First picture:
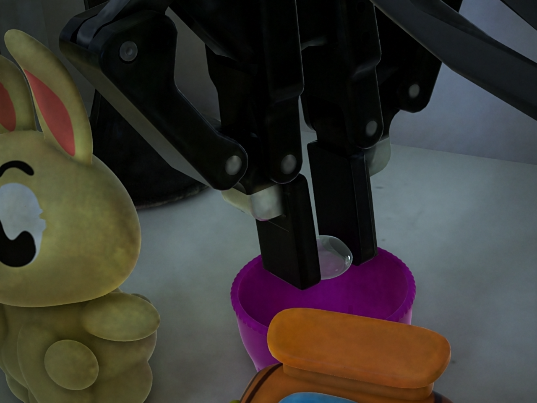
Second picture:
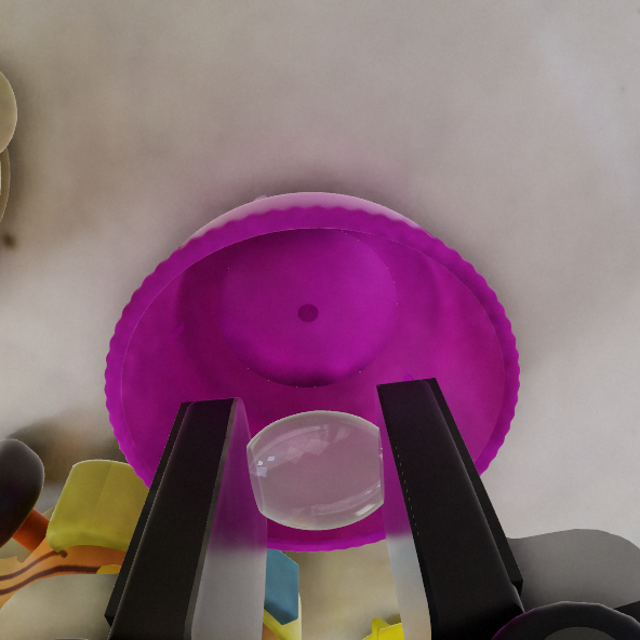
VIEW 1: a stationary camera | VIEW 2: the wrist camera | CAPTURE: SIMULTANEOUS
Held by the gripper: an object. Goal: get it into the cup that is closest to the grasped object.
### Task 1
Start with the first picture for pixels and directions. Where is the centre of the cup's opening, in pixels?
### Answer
(322, 285)

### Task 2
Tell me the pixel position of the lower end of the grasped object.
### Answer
(322, 264)

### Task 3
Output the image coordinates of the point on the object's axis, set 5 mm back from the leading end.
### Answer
(321, 251)

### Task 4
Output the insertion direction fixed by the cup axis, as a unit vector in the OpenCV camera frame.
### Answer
[0.07, 0.87, 0.49]

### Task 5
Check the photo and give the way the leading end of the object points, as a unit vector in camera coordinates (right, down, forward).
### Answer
[0.04, 0.83, 0.56]

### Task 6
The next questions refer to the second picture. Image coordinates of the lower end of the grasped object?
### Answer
(318, 458)

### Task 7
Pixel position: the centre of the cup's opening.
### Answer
(315, 417)

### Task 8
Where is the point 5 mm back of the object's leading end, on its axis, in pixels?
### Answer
(319, 487)

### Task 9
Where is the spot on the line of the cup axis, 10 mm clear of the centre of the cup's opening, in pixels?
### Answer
(318, 465)

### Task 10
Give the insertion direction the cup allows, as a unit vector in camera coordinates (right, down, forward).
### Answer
[-0.03, -0.41, 0.91]

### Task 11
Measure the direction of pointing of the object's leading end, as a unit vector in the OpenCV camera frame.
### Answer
[-0.02, -0.48, 0.88]

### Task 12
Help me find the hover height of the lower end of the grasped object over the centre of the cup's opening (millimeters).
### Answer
8.2 mm

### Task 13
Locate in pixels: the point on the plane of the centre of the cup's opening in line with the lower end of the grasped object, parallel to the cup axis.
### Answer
(315, 419)

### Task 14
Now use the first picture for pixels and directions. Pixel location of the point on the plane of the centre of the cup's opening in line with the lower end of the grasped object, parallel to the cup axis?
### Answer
(323, 285)

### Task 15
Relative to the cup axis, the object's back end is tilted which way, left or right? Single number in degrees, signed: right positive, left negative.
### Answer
1.6

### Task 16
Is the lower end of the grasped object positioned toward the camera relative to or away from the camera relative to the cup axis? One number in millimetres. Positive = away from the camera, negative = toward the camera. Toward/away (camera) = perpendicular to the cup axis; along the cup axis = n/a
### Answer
-0.3

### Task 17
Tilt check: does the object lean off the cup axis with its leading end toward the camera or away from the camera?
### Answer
away

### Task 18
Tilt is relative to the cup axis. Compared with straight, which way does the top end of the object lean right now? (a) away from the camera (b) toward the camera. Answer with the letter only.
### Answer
b
